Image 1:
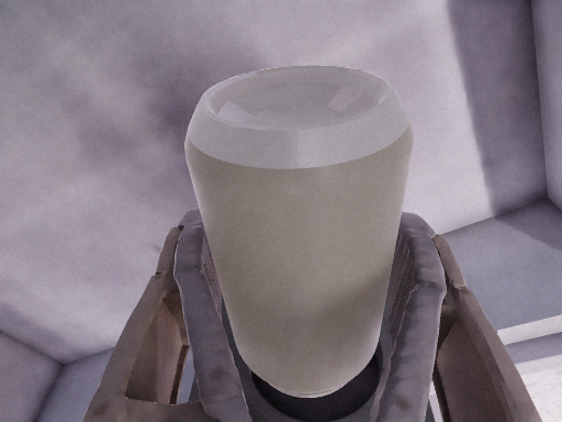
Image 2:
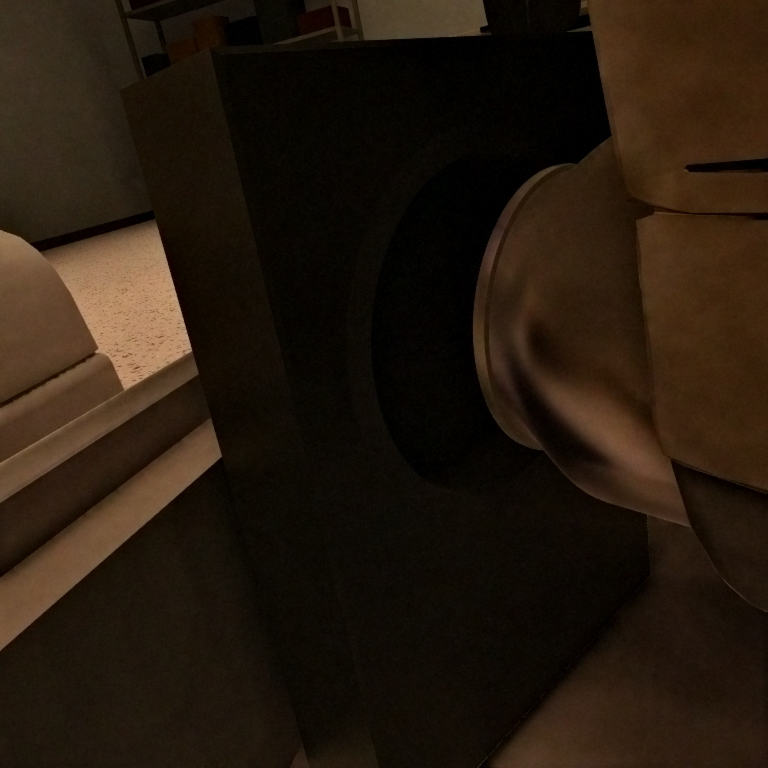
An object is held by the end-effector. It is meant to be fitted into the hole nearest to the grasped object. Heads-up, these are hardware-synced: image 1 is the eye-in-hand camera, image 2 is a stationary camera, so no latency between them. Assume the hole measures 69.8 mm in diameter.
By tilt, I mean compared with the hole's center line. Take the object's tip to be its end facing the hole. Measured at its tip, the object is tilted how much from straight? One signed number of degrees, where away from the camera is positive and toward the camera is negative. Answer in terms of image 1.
-1.6°
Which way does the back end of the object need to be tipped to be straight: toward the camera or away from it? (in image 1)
The back end needs to be tipped toward the camera.
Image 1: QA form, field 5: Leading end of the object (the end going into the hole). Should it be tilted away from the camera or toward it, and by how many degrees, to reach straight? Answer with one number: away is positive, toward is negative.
1.6°
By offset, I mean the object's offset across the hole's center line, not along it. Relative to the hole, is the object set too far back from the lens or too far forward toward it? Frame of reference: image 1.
Too far forward toward the lens, 3.4 mm.
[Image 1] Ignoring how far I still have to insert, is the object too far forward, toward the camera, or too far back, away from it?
It's too far forward.
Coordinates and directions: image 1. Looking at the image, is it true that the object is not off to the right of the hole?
Yes
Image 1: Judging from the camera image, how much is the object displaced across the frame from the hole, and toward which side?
3.8 mm toward the left
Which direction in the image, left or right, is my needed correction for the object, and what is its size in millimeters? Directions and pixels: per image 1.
Right, 3.8 mm
